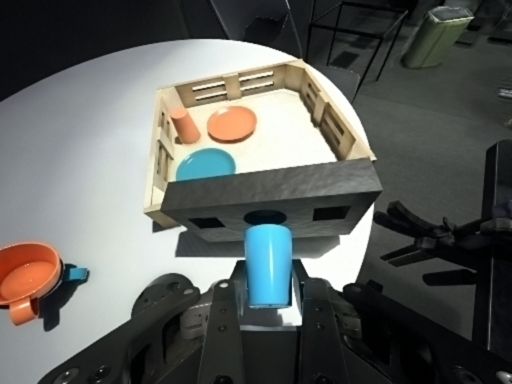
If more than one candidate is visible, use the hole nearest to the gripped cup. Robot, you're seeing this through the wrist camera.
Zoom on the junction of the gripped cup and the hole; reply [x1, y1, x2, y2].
[180, 180, 330, 330]
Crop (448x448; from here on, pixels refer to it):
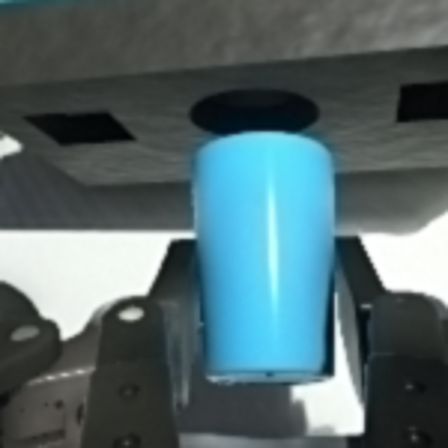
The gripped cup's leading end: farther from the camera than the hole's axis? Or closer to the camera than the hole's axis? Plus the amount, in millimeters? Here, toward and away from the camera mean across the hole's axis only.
Unclear from this view: somewhere between 12.0 mm closer and 1.0 mm closer. I'd look again from closer, or from another side.
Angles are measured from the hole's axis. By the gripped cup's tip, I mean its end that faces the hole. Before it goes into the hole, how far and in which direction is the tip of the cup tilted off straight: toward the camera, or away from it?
7° away from the camera
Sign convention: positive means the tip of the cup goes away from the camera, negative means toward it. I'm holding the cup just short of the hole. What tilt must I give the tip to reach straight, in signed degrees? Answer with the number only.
-7
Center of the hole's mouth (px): [254, 116]
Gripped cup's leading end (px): [261, 163]
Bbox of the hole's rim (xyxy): [188, 88, 320, 138]
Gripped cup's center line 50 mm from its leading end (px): [269, 361]
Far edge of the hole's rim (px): [254, 138]
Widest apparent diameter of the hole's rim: 131 px
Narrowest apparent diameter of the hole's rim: 50 px
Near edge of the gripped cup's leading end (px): [261, 130]
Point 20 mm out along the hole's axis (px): [255, 178]
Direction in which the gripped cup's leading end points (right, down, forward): [0.00, -0.79, 0.61]
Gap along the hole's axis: 17.6 mm
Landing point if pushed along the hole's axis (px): [260, 107]
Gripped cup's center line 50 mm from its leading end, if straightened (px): [267, 363]
